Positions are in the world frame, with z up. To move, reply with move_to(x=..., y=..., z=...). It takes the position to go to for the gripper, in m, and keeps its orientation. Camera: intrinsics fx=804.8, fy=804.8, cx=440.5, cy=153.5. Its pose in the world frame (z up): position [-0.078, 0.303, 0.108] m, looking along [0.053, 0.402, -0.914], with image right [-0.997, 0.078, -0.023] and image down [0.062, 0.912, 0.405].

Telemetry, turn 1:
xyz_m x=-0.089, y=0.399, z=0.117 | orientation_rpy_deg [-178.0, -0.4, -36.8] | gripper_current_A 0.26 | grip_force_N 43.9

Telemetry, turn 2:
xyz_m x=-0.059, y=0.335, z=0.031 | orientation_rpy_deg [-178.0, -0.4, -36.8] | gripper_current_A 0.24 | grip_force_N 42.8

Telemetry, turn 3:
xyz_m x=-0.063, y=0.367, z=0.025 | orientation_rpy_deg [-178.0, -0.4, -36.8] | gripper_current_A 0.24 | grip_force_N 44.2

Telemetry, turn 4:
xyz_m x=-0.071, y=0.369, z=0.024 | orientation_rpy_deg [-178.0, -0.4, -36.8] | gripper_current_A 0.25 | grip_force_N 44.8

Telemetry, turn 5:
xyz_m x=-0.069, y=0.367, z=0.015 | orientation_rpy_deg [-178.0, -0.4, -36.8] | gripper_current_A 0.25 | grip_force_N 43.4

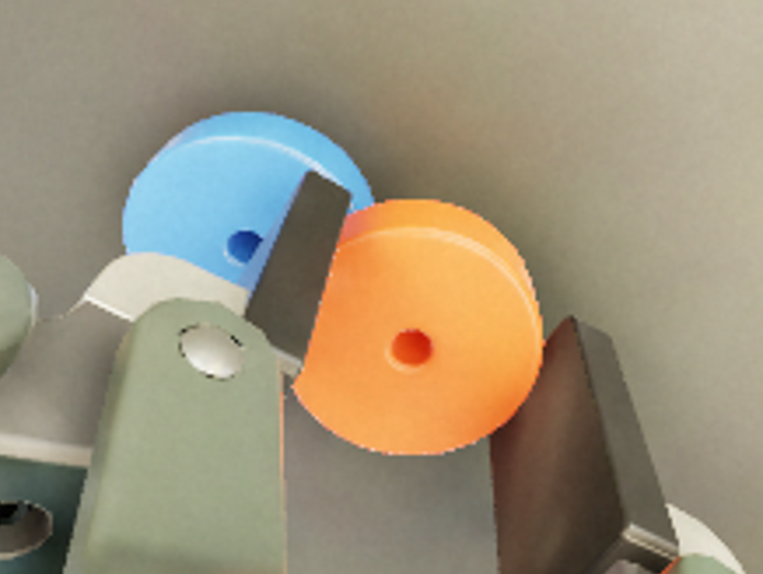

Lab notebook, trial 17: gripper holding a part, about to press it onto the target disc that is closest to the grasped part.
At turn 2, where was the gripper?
x=-0.059, y=0.335, z=0.031
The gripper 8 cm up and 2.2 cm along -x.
move_to(x=-0.091, y=0.367, z=0.095)
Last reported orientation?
[-178.0, -0.4, -36.8]
